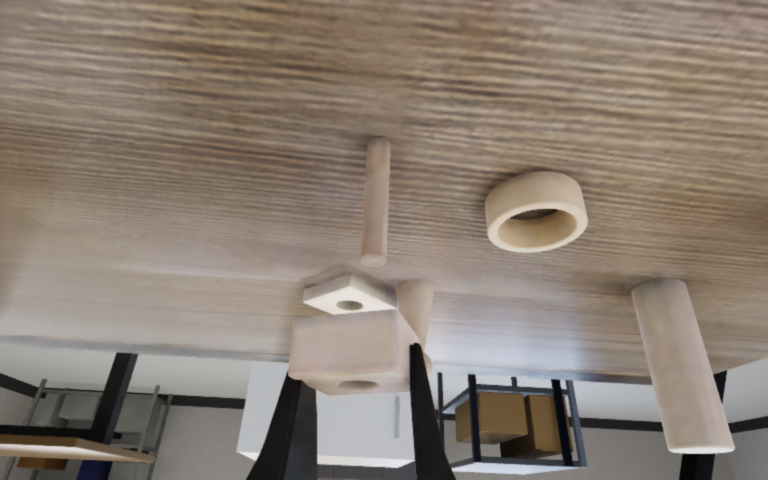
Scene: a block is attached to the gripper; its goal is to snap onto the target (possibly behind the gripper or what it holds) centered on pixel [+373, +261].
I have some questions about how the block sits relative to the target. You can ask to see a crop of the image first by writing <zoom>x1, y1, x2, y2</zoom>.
<zoom>260, 210, 500, 450</zoom>
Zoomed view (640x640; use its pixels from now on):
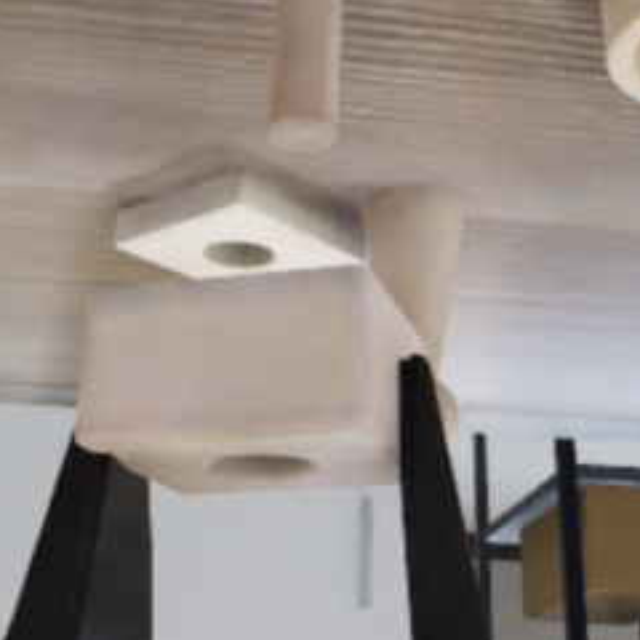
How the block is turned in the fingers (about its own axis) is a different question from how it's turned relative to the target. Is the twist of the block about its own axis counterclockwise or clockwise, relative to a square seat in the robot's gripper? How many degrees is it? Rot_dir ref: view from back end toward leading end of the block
Counterclockwise, 12 deg
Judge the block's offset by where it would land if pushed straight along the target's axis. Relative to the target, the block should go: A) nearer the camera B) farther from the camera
B
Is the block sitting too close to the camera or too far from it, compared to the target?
Too close
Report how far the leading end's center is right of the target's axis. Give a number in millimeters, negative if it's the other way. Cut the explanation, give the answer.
-3
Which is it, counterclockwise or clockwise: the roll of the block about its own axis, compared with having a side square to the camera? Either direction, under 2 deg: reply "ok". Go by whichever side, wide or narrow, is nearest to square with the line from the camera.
Counterclockwise
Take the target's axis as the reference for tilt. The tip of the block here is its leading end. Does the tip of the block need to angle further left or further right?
Further right
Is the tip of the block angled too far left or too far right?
Too far left
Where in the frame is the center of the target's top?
(301, 137)
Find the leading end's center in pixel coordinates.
(266, 318)
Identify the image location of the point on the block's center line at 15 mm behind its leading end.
(262, 458)
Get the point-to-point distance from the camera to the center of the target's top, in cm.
14.6 cm
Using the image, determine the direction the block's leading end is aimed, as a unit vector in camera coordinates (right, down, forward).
[0.00, -0.87, 0.49]
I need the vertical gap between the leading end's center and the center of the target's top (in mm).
24 mm
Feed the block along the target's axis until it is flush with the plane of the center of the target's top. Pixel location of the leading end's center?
(279, 125)
